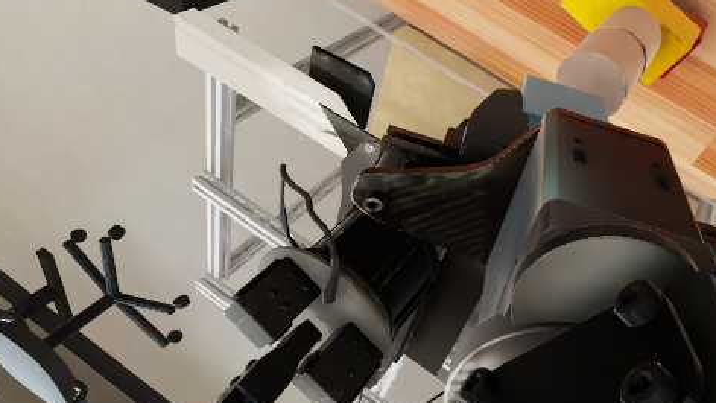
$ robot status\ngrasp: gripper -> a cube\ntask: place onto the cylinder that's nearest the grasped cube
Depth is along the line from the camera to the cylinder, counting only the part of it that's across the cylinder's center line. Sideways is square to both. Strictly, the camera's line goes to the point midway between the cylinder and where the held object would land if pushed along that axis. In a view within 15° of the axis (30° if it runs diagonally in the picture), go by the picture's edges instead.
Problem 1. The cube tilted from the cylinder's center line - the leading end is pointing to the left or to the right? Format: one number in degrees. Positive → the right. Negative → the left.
-17
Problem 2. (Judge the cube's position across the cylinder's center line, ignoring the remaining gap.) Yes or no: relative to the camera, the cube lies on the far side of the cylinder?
Yes
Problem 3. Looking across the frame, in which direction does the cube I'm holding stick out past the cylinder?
To the left.
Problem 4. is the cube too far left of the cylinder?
yes
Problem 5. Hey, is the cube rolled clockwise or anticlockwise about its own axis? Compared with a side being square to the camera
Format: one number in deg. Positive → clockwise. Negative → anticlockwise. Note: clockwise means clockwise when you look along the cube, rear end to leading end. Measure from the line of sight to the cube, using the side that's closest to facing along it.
19
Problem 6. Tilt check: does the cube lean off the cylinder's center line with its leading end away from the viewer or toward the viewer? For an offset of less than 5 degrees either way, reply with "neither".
Away
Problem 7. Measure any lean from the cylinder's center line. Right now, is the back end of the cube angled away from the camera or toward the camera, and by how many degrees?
Toward the camera, 11 degrees
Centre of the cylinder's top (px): (589, 87)
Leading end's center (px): (551, 121)
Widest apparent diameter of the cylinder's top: 74 px
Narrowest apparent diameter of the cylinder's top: 65 px
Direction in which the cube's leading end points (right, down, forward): [0.10, -0.53, 0.84]
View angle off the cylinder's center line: 30 degrees
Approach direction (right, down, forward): [0.44, -0.50, 0.75]
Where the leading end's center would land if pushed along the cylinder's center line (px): (577, 89)
